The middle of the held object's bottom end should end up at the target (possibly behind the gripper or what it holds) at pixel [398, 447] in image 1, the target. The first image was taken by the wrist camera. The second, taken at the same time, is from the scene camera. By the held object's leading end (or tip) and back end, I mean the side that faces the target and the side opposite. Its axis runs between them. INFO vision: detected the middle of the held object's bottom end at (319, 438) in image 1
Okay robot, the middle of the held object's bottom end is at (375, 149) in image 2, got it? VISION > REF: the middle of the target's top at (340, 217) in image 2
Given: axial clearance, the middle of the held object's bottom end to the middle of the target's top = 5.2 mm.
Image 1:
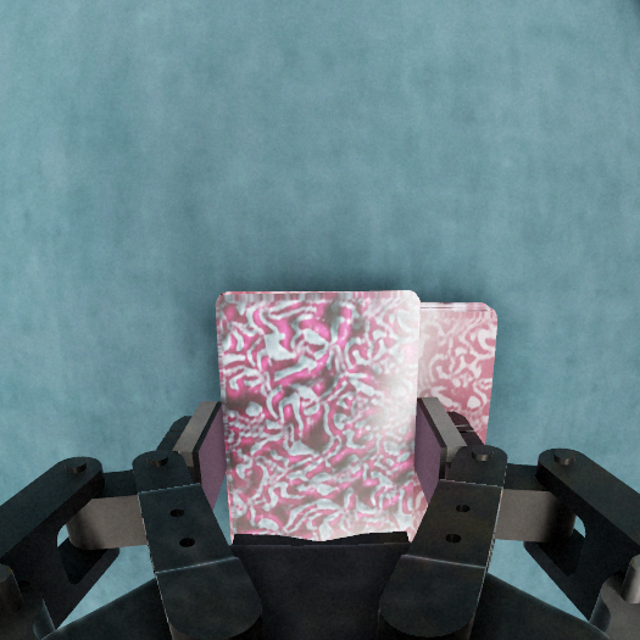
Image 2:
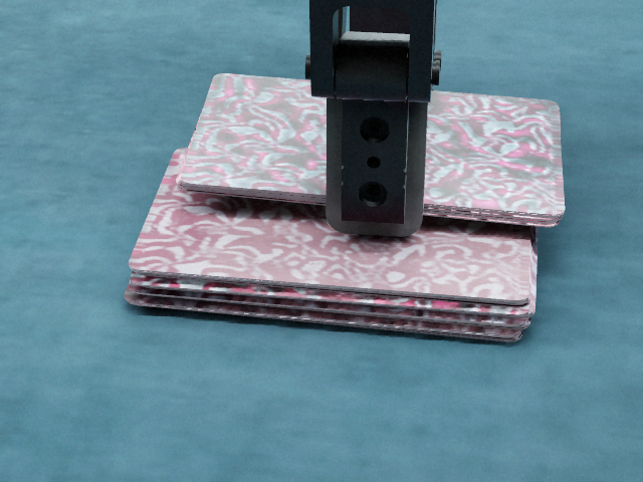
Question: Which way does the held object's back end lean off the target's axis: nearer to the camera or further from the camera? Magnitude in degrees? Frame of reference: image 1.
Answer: nearer, 2°

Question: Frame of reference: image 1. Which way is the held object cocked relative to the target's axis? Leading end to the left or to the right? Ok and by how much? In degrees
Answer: left, 1°

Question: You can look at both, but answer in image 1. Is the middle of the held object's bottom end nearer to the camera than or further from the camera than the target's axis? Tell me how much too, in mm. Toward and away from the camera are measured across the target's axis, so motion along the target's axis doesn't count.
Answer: nearer, 10 mm

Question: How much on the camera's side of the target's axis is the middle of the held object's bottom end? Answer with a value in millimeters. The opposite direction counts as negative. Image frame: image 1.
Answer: 10
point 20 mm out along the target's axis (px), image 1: (407, 477)
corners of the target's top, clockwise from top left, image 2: (175, 144), (534, 171), (531, 302), (123, 269)
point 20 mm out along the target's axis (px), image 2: (342, 142)
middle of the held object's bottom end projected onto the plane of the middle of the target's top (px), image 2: (374, 167)
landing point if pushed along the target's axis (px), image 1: (319, 431)
